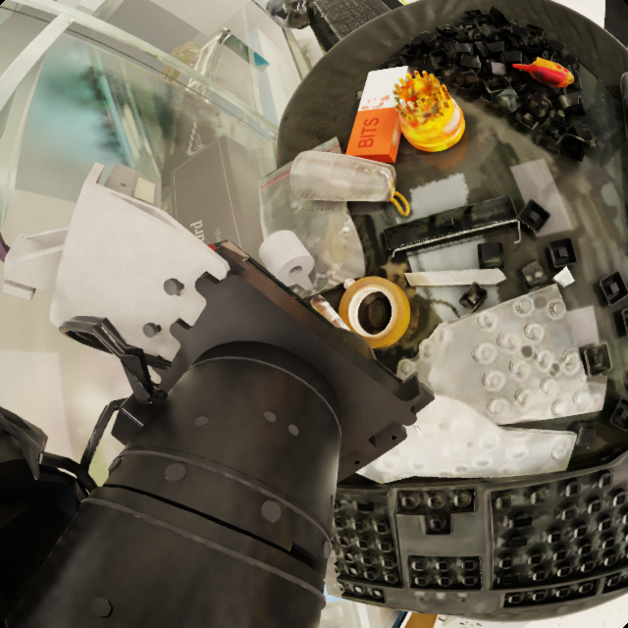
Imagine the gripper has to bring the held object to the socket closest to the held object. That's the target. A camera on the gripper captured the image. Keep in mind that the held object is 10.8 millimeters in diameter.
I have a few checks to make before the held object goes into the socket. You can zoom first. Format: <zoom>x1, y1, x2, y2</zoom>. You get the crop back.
<zoom>270, 240, 370, 340</zoom>
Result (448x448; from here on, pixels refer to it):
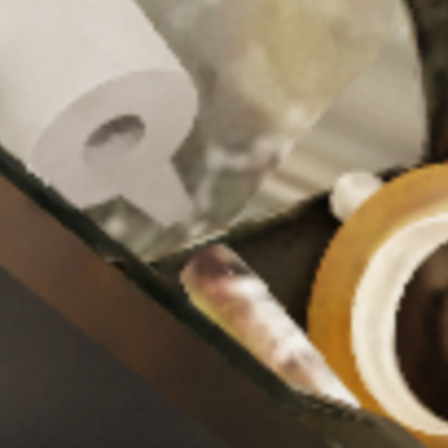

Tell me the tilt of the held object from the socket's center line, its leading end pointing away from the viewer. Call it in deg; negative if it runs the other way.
+1

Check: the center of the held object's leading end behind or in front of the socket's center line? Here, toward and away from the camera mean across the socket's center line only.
Behind

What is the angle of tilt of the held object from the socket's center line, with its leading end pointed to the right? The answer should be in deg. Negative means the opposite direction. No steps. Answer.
-4

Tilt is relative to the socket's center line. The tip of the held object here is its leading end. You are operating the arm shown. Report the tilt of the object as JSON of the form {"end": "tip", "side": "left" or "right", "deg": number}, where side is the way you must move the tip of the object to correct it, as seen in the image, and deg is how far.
{"end": "tip", "side": "right", "deg": 4}

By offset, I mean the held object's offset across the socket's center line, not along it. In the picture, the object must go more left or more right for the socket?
More left

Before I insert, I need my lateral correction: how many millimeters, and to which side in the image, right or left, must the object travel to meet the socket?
1.1 mm, left

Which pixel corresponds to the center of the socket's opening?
(112, 141)

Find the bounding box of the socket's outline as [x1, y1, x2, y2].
[81, 115, 144, 167]

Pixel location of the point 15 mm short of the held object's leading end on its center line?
(257, 333)

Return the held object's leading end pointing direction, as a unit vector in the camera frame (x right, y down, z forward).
[-0.55, -0.72, 0.42]

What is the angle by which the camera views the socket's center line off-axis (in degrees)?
57 deg

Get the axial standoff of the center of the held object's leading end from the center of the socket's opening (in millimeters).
24.2 mm

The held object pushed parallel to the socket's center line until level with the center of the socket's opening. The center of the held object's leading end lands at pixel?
(131, 157)
